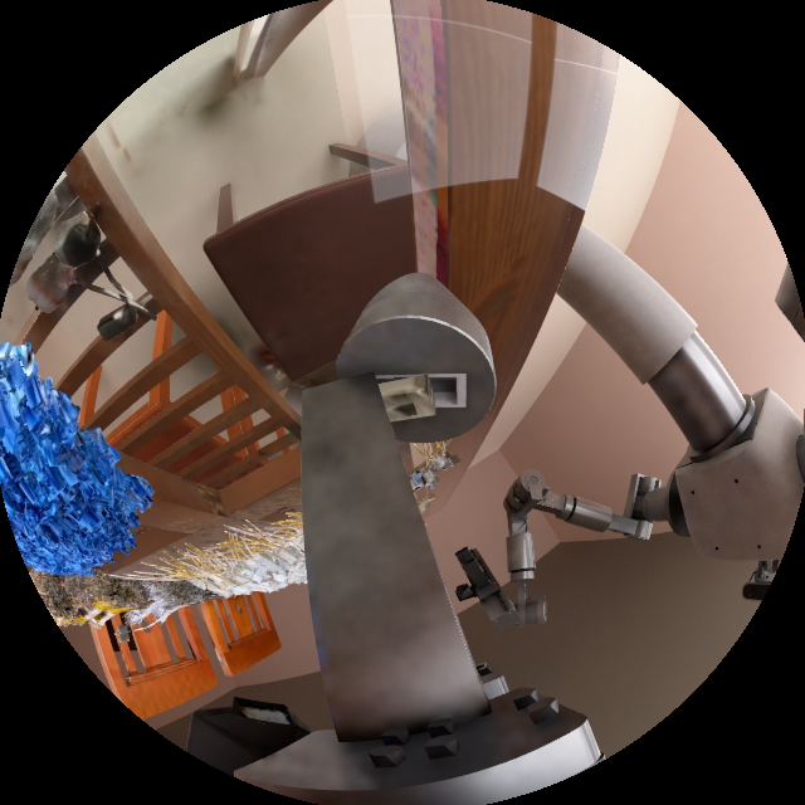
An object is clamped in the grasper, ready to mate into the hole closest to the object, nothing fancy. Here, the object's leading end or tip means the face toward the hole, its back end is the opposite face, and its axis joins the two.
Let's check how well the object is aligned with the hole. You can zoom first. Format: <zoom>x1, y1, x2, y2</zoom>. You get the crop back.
<zoom>270, 300, 520, 550</zoom>
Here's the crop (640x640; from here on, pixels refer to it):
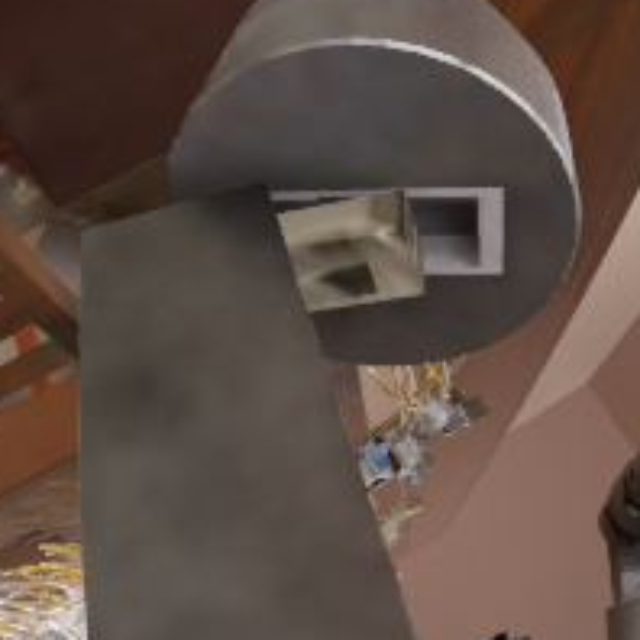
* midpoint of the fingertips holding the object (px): [196, 278]
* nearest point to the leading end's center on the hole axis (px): [365, 241]
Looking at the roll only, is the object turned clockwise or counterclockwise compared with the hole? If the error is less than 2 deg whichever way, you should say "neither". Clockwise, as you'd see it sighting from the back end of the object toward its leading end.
counterclockwise
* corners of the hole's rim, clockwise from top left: [249, 200], [478, 195], [480, 267], [268, 268]
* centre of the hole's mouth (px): [366, 234]
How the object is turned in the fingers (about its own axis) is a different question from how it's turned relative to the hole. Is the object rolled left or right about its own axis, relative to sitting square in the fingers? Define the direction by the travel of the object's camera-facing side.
left
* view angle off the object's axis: 43 deg
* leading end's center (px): [309, 241]
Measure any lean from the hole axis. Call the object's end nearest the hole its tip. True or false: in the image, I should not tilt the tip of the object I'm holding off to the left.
True
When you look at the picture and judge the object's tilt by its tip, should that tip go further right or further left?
The tip should go further right.
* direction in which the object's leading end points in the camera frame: [0.07, -0.69, 0.72]
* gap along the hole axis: 1.4 mm
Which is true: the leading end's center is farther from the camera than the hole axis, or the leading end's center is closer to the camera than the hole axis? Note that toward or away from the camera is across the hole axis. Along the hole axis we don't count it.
farther
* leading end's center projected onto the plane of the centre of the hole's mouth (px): [311, 234]
